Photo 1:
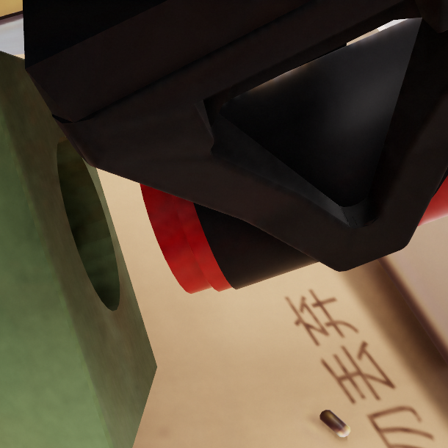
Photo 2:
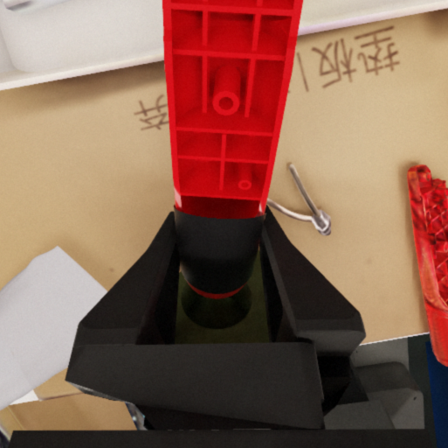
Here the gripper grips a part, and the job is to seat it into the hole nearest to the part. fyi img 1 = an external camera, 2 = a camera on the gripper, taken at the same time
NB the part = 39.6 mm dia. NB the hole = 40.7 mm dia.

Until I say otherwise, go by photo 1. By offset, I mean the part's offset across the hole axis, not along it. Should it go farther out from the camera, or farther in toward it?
Farther in toward the camera, 4.6 mm.
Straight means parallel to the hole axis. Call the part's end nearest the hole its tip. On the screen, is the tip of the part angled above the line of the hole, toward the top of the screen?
No
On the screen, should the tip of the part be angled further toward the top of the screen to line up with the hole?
Yes
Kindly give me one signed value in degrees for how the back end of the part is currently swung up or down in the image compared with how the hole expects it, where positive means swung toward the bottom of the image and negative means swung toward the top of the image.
-4°
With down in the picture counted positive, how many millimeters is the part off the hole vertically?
4.5 mm
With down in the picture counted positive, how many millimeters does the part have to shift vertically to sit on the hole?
-4.5 mm
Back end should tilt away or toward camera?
away
